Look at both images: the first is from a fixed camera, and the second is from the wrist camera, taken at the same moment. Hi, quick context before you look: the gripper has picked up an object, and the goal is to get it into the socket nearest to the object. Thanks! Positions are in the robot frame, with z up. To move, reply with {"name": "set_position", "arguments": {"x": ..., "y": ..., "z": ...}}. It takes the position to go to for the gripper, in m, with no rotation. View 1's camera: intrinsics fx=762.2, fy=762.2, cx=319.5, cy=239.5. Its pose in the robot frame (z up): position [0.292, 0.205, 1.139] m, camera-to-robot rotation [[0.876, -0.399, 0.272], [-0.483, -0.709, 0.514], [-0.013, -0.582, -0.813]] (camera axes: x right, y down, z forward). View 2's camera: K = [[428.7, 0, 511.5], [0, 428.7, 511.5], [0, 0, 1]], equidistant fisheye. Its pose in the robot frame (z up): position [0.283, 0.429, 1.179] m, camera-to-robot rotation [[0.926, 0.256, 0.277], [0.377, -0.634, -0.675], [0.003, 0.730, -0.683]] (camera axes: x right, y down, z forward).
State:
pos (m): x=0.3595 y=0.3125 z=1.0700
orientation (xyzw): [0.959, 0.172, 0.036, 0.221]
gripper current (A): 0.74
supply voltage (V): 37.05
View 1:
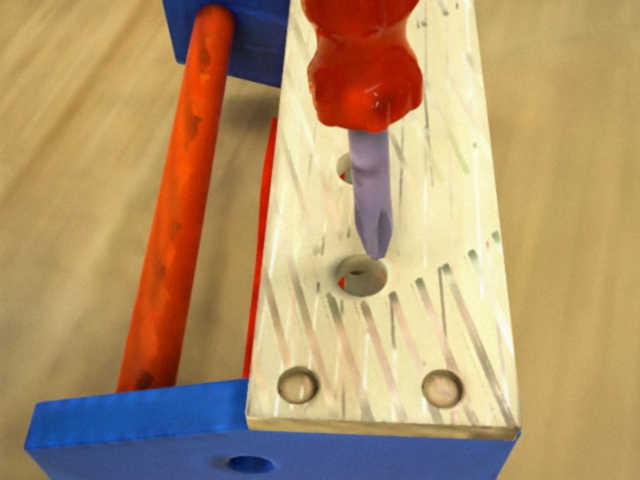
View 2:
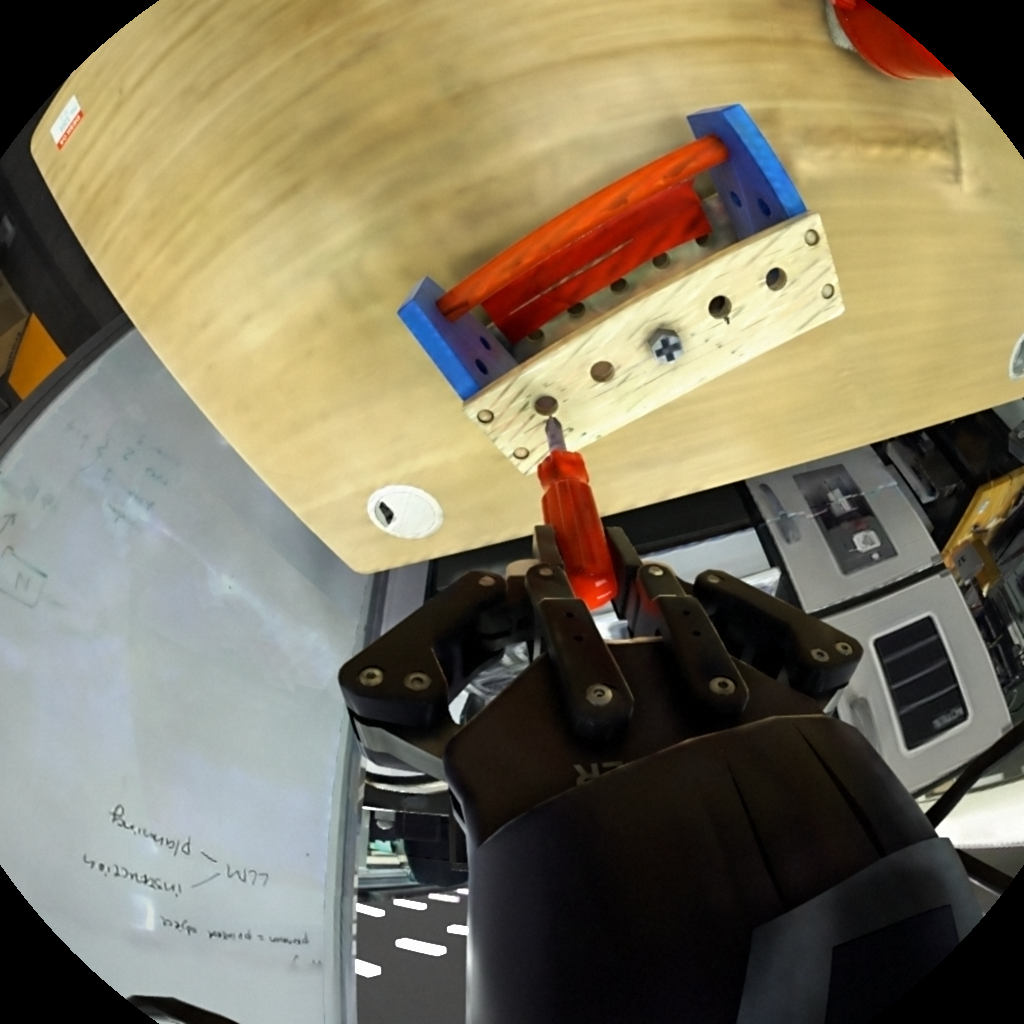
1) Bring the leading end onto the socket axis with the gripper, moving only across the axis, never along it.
{"name": "set_position", "arguments": {"x": 0.3562, "y": 0.3142, "z": 1.0700}}
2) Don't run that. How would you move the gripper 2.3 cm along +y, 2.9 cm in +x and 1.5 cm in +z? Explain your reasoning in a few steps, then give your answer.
Now at x=0.3595 y=0.3125 z=1.0700
Move by x=0.0290 y=0.0230 z=0.0150
x: 0.3595 + 0.0290 = 0.3885
y: 0.3125 + 0.0230 = 0.3355
z: 1.0700 + 0.0150 = 1.0850
Final answer: {"name": "set_position", "arguments": {"x": 0.3885, "y": 0.3355, "z": 1.0850}}
